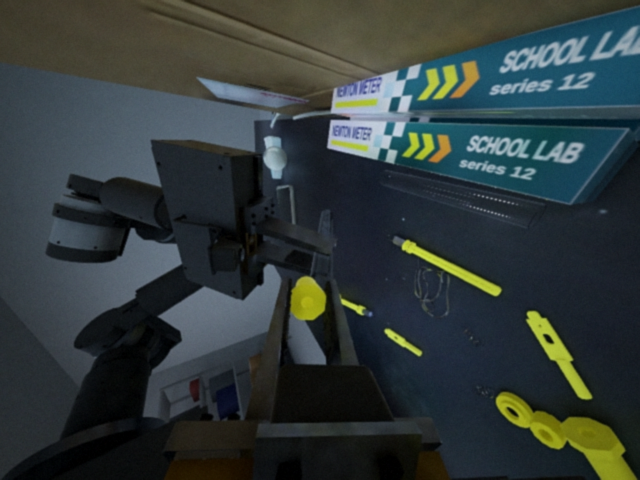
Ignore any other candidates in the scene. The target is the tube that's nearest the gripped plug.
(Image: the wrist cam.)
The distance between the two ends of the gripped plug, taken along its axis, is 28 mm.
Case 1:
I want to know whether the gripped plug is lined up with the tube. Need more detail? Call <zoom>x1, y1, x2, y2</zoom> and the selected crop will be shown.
<zoom>240, 250, 340, 350</zoom>
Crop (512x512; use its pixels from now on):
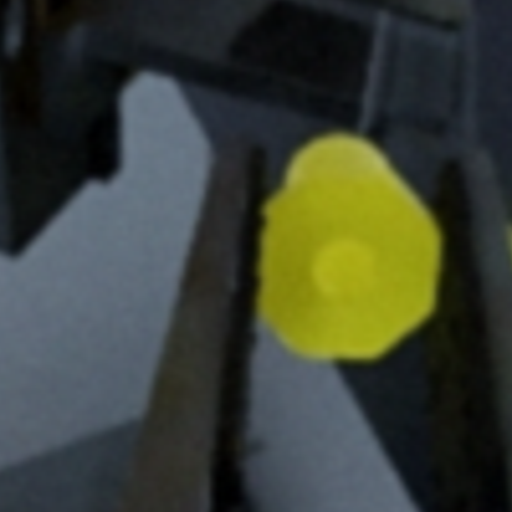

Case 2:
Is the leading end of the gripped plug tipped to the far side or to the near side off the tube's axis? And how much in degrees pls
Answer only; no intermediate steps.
22 degrees to the far side

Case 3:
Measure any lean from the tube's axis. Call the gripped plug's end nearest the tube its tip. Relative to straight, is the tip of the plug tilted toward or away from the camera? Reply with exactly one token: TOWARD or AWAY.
AWAY

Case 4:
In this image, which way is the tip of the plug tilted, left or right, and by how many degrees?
Left, 7 degrees

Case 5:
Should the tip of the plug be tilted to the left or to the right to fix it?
The tip should be tilted to the right.

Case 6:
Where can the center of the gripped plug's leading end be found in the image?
(338, 185)

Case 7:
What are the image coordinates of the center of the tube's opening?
(414, 163)

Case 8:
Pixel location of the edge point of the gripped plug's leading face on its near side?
(342, 134)

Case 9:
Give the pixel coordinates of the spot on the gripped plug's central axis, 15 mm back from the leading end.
(341, 225)

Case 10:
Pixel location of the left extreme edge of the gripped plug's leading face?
(285, 180)

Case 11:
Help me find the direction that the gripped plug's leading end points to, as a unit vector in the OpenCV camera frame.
[-0.10, -0.13, 0.99]

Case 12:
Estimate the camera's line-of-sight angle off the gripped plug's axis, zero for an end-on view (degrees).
21

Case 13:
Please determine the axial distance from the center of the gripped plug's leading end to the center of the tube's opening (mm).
6.0

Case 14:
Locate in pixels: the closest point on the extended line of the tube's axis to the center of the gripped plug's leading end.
(412, 190)

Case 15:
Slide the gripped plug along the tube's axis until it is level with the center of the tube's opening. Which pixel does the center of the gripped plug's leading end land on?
(343, 158)
